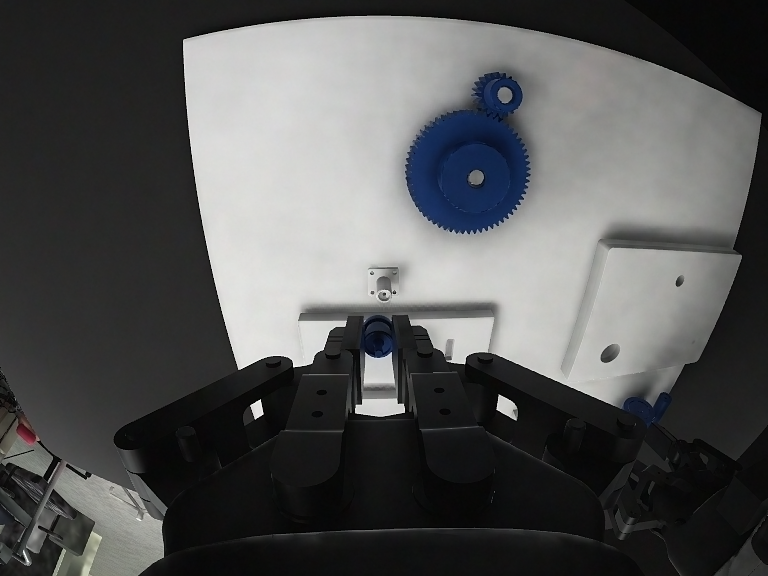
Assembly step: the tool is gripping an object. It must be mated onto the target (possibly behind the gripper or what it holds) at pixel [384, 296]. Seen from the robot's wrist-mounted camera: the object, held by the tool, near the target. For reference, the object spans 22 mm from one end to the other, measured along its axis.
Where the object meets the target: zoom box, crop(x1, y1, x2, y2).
crop(320, 250, 440, 370)
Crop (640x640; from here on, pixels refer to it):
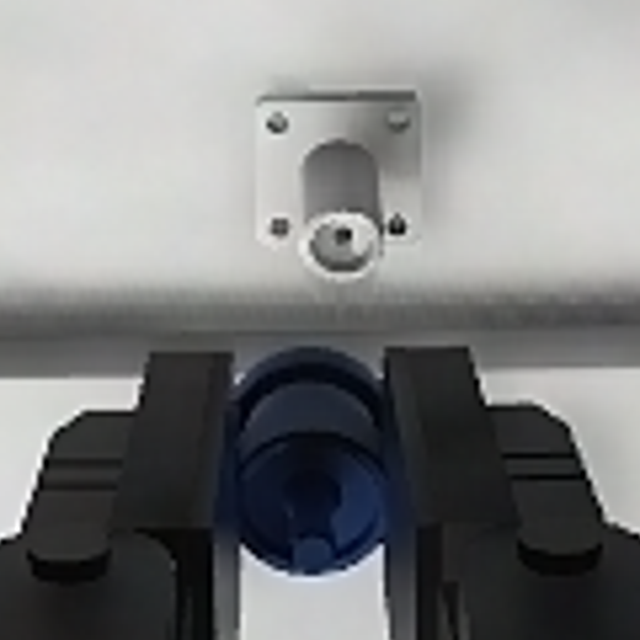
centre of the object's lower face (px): (309,420)
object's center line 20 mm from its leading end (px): (312,537)
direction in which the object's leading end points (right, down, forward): [-0.02, -0.35, 0.94]
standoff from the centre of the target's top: 28.0 mm
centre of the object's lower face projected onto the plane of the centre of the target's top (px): (304,254)
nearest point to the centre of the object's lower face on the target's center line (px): (353,411)
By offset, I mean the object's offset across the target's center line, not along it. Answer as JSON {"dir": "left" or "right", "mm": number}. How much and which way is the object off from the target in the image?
{"dir": "left", "mm": 3.8}
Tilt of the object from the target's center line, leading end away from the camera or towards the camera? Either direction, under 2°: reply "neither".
away
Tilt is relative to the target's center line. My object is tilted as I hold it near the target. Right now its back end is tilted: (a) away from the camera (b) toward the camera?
b
